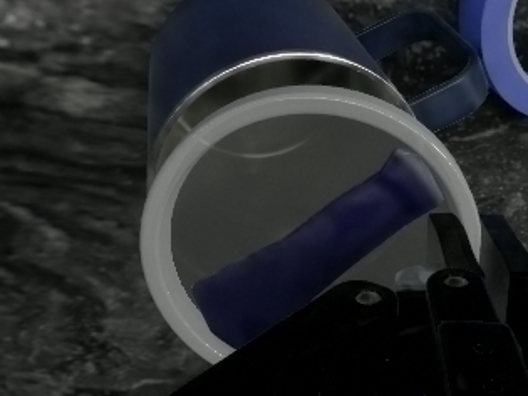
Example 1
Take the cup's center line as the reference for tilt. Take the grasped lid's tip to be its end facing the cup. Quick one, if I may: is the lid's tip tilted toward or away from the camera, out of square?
Away
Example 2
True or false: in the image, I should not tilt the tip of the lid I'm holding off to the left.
False
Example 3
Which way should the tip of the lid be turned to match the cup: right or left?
Left
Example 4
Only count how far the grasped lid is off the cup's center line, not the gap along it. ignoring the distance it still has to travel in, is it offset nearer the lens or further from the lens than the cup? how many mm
further from the lens, 1 mm
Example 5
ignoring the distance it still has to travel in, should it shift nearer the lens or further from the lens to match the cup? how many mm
nearer the lens, 1 mm
